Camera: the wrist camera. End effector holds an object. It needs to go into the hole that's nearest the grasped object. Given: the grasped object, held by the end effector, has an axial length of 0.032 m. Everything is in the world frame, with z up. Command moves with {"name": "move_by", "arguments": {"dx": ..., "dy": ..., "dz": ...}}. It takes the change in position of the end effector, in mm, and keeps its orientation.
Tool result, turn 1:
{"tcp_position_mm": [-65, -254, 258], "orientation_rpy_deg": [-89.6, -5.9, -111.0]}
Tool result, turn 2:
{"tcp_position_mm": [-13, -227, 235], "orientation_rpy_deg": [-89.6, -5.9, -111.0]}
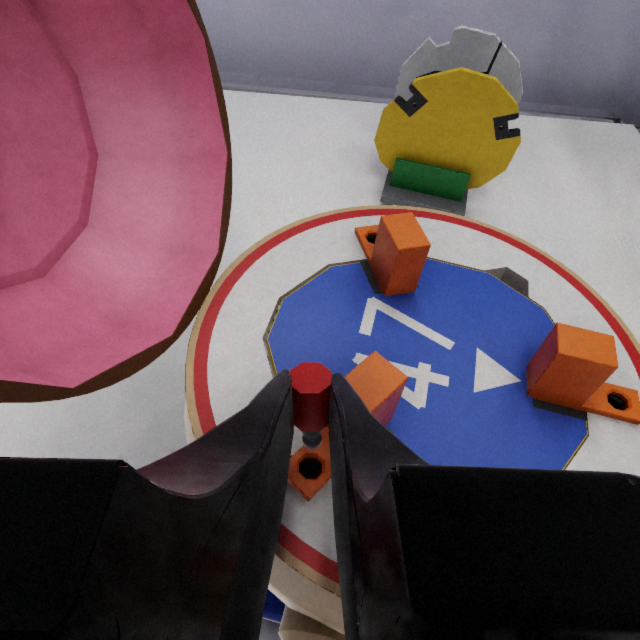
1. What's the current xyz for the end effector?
[-13, -227, 235]
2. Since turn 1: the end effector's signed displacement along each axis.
[52, 27, -23]
